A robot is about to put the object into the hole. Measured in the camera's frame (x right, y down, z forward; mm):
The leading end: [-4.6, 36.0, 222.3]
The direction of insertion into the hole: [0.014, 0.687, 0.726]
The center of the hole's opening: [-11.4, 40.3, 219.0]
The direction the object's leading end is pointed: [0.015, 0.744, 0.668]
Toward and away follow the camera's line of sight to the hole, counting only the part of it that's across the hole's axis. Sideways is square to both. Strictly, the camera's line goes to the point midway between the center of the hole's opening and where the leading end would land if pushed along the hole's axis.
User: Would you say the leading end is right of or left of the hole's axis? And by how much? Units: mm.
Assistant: right, 7.3 mm
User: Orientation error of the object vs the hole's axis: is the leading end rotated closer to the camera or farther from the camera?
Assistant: closer
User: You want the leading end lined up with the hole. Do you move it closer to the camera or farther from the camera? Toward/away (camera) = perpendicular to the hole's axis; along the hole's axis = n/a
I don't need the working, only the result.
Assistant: closer
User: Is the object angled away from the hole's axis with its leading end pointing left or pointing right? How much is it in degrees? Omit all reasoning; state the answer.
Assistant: 0°
